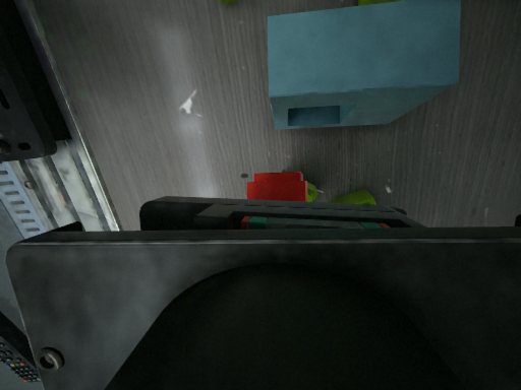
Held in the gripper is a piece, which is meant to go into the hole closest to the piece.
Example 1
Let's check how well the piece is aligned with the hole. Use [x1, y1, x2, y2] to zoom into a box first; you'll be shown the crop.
[170, 0, 460, 290]
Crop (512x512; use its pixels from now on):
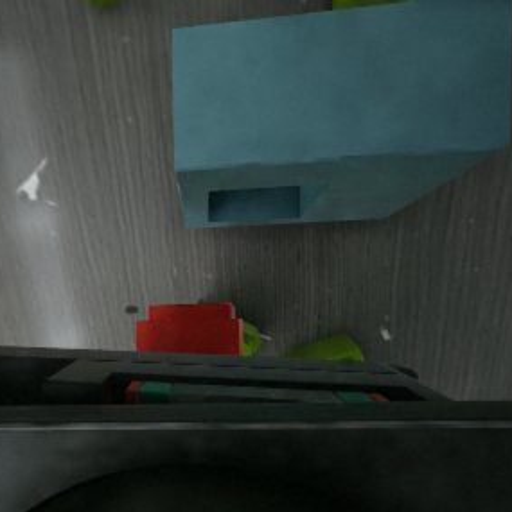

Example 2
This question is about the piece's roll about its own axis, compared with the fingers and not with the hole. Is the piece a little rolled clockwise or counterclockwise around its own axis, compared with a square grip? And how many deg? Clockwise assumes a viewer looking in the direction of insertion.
9 degrees counterclockwise

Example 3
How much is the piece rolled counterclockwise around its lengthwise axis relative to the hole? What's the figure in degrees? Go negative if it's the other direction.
8

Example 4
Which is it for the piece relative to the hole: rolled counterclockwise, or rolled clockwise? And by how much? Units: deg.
8 degrees counterclockwise

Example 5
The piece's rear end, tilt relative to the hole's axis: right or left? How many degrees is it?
1 degree right

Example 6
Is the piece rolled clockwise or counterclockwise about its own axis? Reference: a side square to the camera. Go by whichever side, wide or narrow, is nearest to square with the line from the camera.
Counterclockwise
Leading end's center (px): (193, 305)
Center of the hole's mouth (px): (259, 206)
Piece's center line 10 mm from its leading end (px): (194, 334)
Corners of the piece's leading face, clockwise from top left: (145, 305), (230, 301), (235, 305), (165, 308)
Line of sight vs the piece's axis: 87 degrees
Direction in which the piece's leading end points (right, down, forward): [-0.03, -1.00, -0.05]
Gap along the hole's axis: 32.7 mm
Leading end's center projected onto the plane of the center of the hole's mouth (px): (191, 209)
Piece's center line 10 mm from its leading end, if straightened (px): (194, 334)
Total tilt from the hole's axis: 1 degree
